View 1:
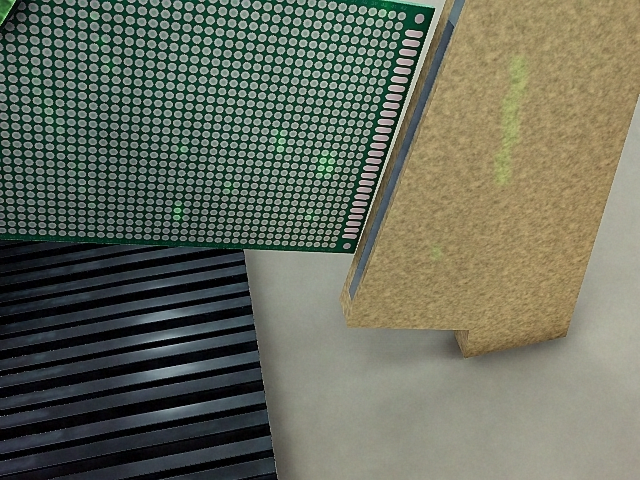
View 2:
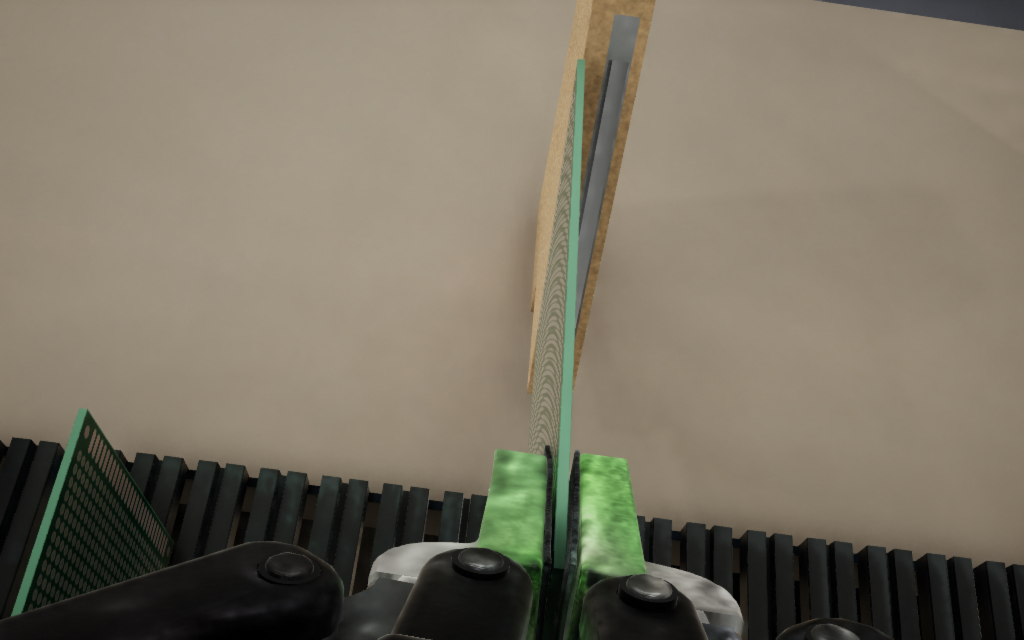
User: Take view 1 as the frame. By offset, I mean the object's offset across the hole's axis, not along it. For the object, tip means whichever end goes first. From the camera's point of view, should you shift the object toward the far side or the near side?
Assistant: The near side
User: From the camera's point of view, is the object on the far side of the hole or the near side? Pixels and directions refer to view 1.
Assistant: The far side
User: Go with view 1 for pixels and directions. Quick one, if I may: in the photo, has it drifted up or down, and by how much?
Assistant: Up, 5.3 mm
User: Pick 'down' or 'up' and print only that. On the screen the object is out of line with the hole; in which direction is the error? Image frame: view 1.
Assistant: up
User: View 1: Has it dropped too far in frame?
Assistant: No
